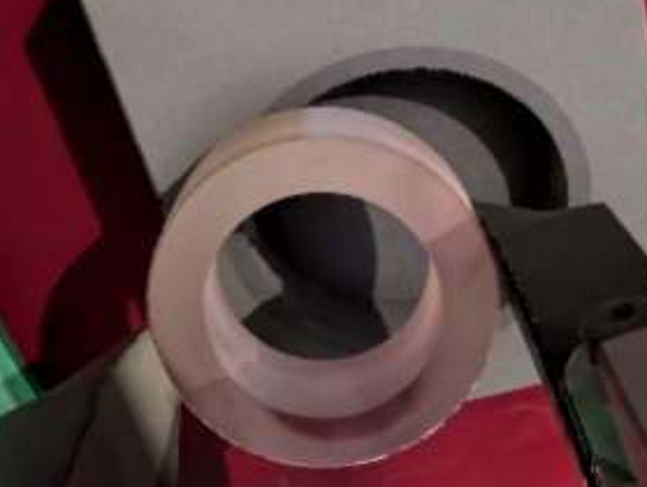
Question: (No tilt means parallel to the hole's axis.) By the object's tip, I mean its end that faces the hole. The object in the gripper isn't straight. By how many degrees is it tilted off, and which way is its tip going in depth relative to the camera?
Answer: 17°, tip away from the camera

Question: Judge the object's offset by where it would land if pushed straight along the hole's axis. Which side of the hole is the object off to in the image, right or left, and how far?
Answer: Left, 12 mm

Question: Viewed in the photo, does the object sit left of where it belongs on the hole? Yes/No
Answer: Yes

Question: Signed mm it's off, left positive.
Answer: 12 mm
